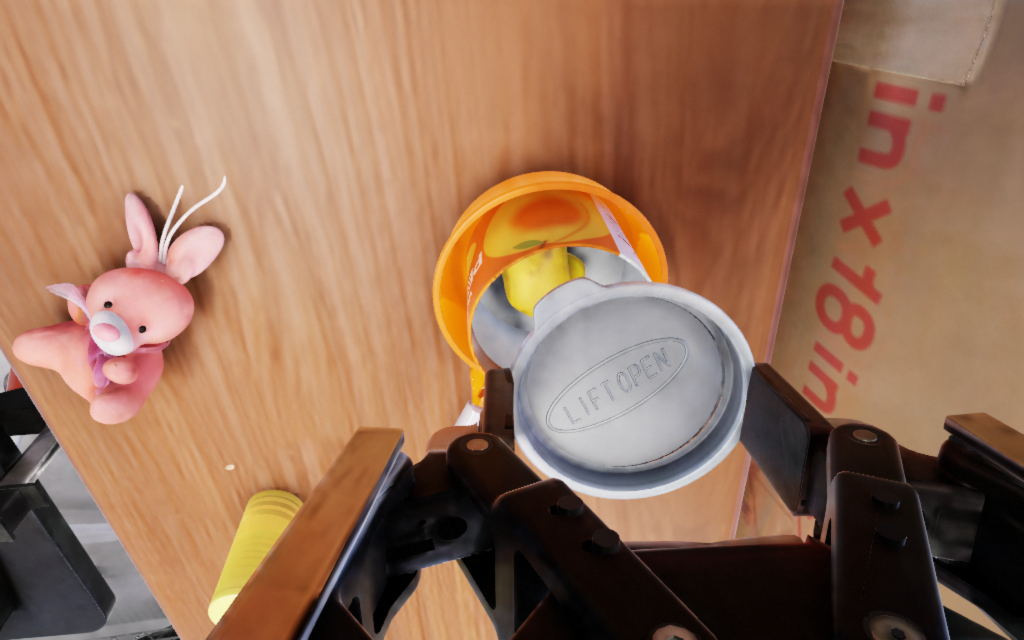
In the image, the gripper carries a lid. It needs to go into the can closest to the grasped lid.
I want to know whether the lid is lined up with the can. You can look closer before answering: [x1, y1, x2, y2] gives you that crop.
[330, 70, 790, 530]
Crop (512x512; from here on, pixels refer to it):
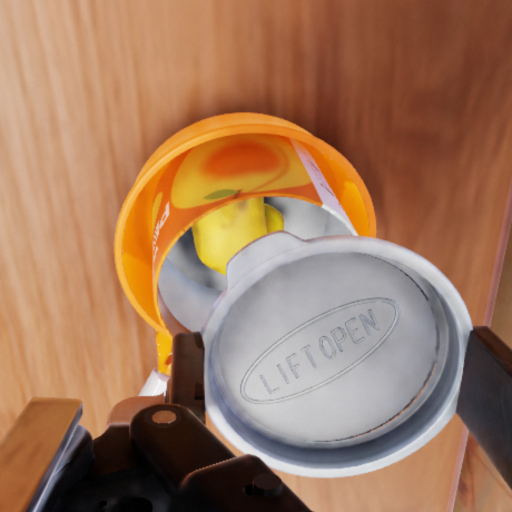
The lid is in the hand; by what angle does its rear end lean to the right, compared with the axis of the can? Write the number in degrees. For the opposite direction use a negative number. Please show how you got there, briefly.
Leading end at (327, 349)
10 mm back along its center line: (335, 370)
If it were straight, that would be at (337, 375)
The difference has a component of 0.4 px to the left
At about 4.25 px/mm, that's 0.4 / 4.25 = 0.1 mm
Its rear end leans asin(0.1 / 10) = 1° that way, so its leading end points to the right
Answer: -1
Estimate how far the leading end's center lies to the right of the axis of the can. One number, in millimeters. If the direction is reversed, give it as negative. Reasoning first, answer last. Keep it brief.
Leading end at (327, 349), can at (261, 290)
Gap along the axis ≈ 34.8 mm
Pushed straight in, it lands at (300, 276)
Its miss has a component of 40.8 px to the right
Scale that way ≈ 3.41 px/mm
Offset = 40.8 / 3.41 = 12.0 mm
Answer: +12.0
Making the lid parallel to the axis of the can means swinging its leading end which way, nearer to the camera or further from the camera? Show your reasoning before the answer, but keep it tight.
If it were straight, the lid would be seen about 41° from end-on
It's seen about 32° from end-on
Its rear end leans 41 - 32 = 9° nearer to the camera, so its leading end points further from the camera
Answer: nearer
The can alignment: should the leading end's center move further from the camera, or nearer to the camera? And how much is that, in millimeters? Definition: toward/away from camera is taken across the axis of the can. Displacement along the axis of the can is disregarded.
0.7 mm further
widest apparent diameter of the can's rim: 209 px
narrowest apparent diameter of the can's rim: 171 px
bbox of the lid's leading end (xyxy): [207, 236, 448, 446]
